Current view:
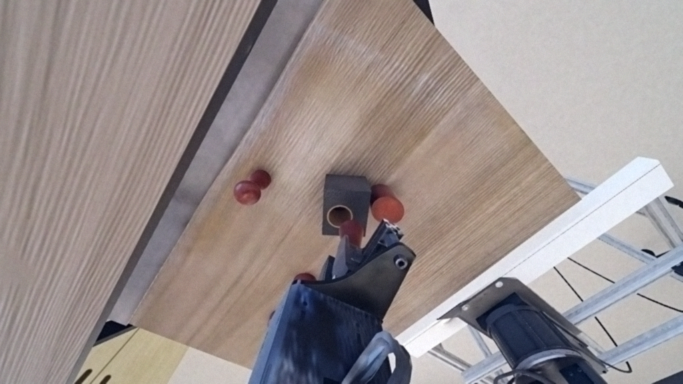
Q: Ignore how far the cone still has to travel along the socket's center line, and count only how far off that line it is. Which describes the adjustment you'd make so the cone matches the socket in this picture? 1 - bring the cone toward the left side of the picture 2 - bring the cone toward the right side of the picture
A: 1
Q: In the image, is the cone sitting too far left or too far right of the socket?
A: Right
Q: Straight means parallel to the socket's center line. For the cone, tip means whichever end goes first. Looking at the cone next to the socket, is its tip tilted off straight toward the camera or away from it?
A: Its tip is tilted off away from the camera.
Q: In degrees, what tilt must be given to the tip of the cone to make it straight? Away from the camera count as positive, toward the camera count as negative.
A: -10°
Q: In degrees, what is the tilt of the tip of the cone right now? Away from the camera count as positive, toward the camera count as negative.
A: +10°
